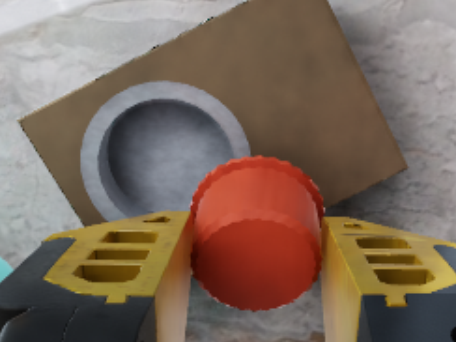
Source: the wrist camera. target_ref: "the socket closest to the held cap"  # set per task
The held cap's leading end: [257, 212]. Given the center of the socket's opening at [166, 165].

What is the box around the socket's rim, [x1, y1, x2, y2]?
[97, 98, 234, 230]

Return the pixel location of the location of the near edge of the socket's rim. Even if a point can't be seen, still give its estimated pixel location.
[183, 101]

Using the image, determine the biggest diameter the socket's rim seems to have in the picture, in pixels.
139

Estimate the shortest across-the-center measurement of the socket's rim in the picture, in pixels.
129

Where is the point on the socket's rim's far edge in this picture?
[151, 227]

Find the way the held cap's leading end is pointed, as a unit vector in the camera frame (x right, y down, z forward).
[-0.07, -0.57, 0.82]

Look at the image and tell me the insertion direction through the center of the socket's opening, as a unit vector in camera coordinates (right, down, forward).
[-0.08, -0.28, 0.96]

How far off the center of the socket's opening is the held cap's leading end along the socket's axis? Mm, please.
17 mm

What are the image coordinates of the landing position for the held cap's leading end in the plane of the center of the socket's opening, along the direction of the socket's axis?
[258, 193]

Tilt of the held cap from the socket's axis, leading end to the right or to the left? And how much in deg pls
5° left

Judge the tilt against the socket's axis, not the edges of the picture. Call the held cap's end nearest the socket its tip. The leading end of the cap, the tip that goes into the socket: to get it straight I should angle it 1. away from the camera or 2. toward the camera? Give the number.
1

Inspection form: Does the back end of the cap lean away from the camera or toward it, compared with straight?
The back end leans 18° away from the camera.

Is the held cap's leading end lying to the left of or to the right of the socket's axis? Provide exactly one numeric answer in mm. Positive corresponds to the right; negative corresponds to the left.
25

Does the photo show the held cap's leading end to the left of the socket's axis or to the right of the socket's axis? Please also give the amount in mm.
25 mm right

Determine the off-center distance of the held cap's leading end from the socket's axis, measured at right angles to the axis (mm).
25
